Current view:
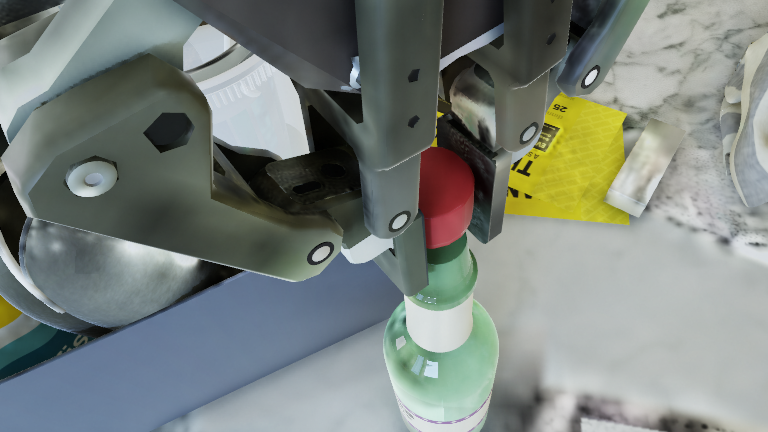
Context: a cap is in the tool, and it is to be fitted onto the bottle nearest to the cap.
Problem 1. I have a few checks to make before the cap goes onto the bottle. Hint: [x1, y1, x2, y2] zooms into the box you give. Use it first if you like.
[390, 170, 520, 300]
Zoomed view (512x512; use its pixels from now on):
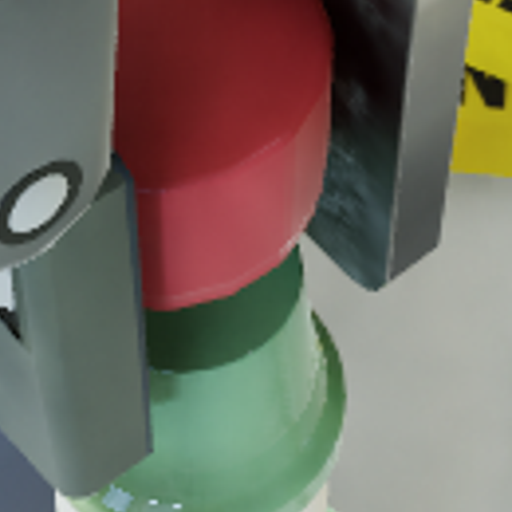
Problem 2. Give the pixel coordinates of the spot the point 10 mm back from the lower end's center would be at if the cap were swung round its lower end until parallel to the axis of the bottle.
(153, 83)
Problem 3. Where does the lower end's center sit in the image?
(158, 168)
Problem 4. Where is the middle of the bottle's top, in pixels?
(182, 269)
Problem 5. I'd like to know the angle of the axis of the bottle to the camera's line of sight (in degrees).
32
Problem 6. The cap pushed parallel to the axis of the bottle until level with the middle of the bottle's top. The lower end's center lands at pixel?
(163, 256)
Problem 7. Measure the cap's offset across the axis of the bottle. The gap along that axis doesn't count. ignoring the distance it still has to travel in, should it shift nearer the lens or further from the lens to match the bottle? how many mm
nearer the lens, 1.2 mm
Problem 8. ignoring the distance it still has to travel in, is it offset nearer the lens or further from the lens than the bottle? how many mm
further from the lens, 1.2 mm
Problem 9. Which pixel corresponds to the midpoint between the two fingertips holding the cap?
(170, 286)
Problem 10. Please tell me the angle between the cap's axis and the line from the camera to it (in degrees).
35
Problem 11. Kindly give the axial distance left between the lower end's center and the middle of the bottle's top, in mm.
11.5
